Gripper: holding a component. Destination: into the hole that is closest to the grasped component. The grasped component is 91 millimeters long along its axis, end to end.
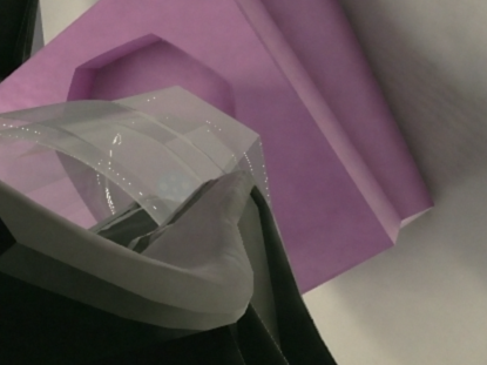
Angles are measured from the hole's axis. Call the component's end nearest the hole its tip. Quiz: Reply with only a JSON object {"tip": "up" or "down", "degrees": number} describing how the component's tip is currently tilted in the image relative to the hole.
{"tip": "up", "degrees": 9}
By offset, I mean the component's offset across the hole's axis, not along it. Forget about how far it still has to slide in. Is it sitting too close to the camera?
Yes
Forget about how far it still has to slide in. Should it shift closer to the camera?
No
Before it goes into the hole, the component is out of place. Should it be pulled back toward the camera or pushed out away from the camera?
Pushed out
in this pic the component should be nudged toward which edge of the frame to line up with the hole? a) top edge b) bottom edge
a
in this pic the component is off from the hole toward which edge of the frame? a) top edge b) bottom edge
b
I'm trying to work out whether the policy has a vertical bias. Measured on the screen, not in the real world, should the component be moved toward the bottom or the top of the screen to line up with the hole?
Top
